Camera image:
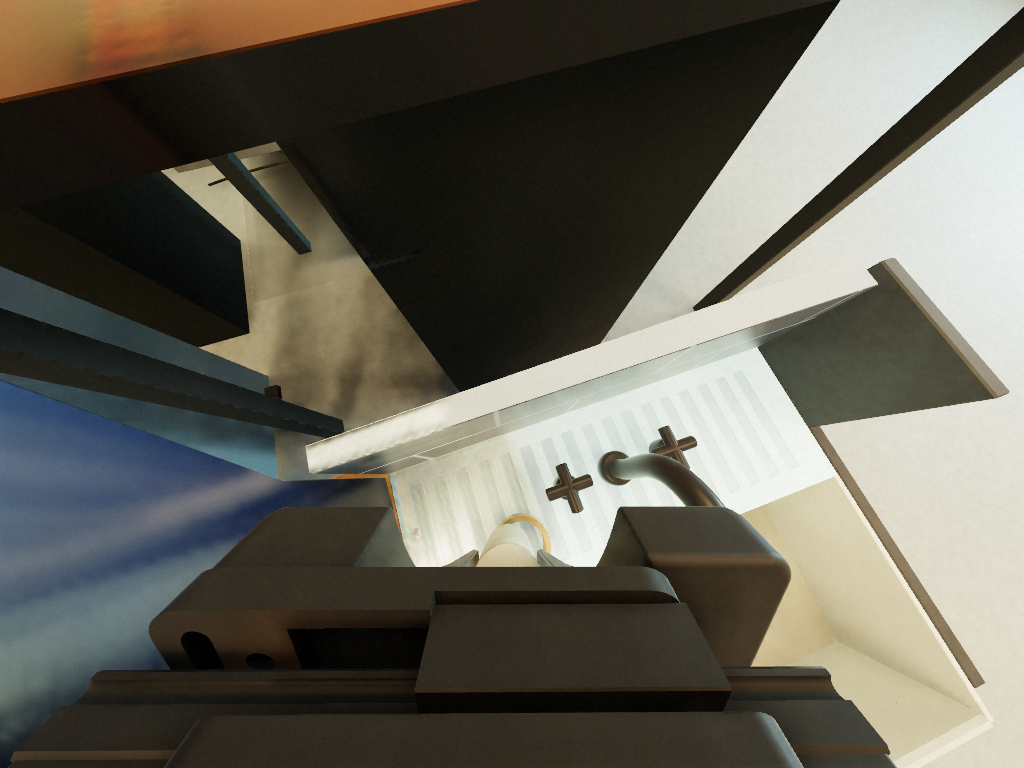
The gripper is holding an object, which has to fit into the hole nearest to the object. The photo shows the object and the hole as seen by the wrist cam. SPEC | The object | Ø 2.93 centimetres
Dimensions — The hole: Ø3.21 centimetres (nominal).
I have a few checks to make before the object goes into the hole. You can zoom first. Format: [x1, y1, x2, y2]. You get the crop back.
[440, 470, 590, 620]
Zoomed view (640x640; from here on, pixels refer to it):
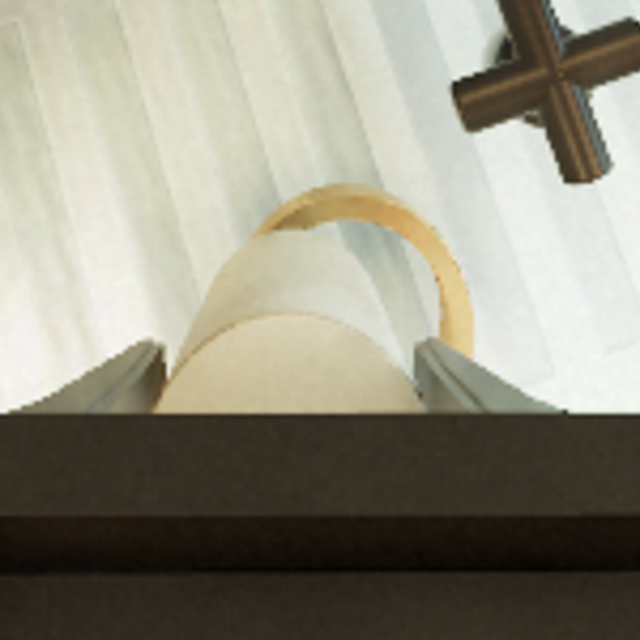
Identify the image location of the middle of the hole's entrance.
[350, 328]
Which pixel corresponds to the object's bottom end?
[291, 329]
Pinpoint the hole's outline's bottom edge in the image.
[351, 443]
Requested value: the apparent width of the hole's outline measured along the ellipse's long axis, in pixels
222
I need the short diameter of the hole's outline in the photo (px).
198
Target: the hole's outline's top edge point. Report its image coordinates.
[349, 219]
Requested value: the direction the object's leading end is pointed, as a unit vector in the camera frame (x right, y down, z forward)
[-0.01, 0.35, 0.94]
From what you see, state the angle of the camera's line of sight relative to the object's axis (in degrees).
8
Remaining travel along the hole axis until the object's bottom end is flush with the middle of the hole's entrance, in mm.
Hard to tell when looking along the axis: probably 0 to 25 mm. A look from the side would help.
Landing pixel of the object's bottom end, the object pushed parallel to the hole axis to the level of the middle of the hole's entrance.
[291, 324]
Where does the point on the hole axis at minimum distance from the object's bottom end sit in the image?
[351, 334]
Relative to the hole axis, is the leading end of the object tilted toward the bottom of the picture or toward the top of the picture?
down
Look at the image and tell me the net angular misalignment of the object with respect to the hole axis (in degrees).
3
